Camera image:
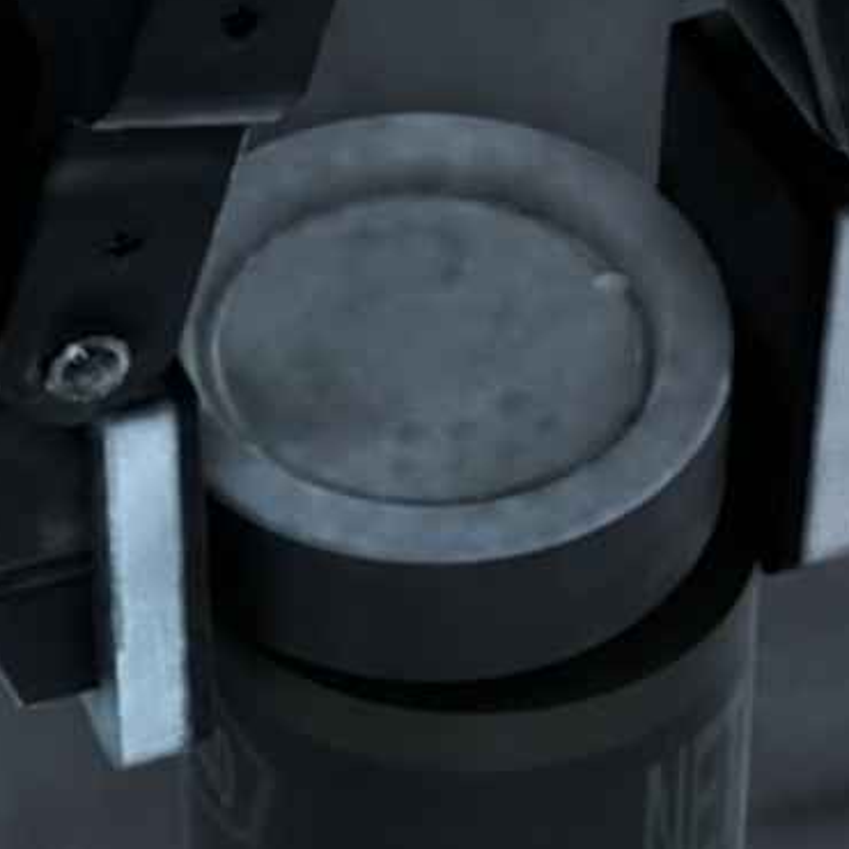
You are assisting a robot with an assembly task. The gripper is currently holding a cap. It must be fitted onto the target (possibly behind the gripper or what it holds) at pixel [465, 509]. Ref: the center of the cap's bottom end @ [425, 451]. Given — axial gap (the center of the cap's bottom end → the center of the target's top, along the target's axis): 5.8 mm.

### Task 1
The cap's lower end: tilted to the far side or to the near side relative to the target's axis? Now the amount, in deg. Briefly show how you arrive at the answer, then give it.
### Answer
If it were straight, the cap would be seen about 49° from end-on
It's seen about 42° from end-on
Its top leans 49 - 42 = 7° to the near side, so its lower end points to the far side
=> far side, 7 degrees
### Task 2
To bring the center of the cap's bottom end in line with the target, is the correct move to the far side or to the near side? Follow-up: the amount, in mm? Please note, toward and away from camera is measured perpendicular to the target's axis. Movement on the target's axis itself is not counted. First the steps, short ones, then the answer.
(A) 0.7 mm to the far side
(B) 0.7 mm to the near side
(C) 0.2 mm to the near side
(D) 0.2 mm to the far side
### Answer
Lower end at [425, 451], target at [465, 509]
Gap along the axis ≈ 5.8 mm
Pushed straight on, it lands at [424, 514]
Its miss has a component of 7.0 px to the near side
Scale that way ≈ 9.73 px/mm
Offset = 7.0 / 9.73 = 0.7 mm
=> A
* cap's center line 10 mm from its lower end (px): [427, 351]
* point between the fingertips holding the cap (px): [435, 594]
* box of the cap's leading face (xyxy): [128, 239, 725, 681]
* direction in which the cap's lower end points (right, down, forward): [0.05, 0.72, 0.69]
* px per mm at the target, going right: 14.6
